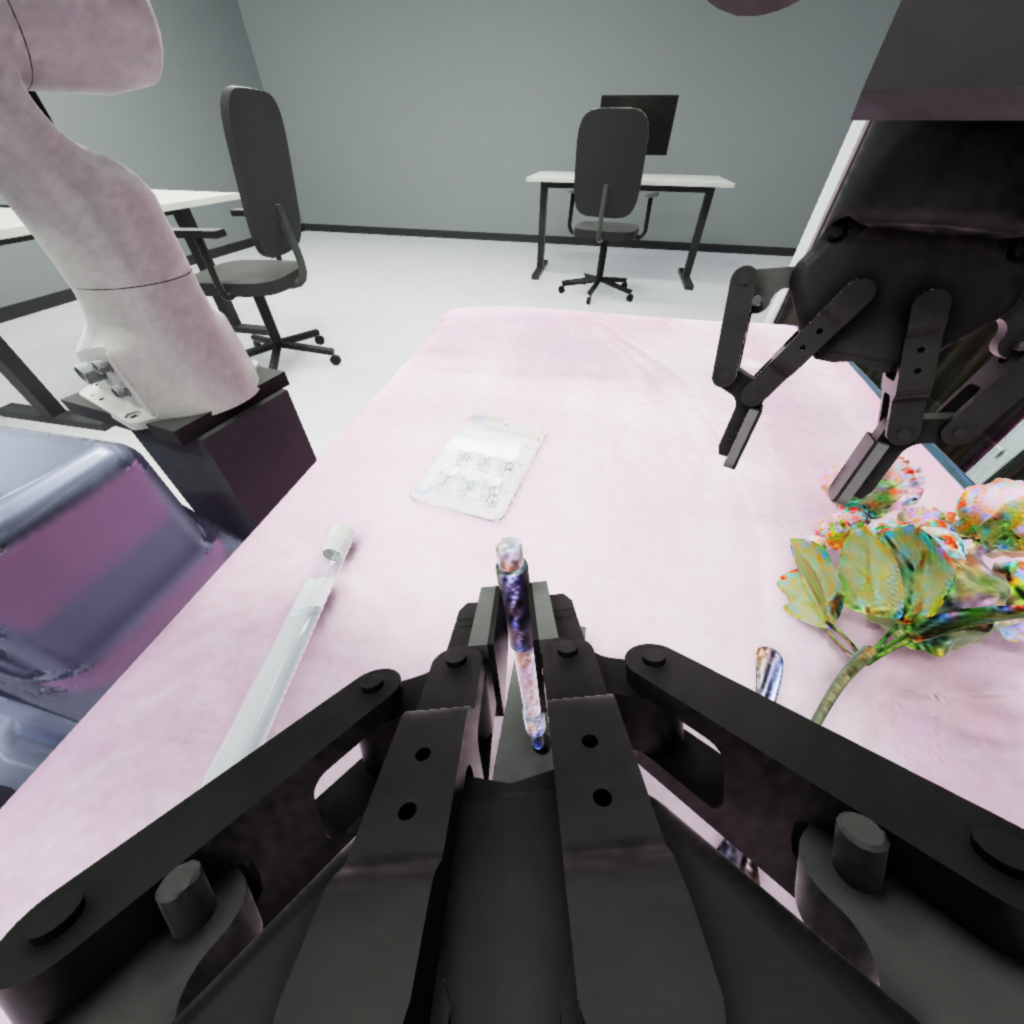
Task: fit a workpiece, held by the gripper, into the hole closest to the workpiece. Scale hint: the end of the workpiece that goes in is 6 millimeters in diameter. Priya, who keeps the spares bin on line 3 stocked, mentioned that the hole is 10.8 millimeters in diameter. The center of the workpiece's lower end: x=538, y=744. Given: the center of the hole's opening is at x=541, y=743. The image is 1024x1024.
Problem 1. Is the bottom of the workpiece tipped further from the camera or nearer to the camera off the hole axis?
nearer
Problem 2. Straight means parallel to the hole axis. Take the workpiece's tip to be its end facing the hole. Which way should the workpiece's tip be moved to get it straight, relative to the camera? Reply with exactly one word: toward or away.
away
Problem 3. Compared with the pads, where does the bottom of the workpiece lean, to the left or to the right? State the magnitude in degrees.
0 deg
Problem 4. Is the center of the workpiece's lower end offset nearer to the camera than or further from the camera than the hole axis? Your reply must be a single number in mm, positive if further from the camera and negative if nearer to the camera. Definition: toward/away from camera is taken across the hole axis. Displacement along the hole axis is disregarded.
-3.0
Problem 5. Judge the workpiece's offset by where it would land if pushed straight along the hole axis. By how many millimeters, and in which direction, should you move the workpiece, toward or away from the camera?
3.0 mm away from the camera
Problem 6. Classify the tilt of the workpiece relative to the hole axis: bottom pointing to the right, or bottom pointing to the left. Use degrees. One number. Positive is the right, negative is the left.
8
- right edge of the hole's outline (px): x=551, y=746
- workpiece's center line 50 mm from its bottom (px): x=530, y=695
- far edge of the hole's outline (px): x=543, y=732
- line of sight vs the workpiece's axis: 23 deg
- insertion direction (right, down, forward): [-0.01, 0.72, 0.70]
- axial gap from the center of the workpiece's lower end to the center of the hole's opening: 7.3 mm
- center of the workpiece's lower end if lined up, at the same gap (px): x=542, y=739
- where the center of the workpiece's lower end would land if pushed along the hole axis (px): x=537, y=748
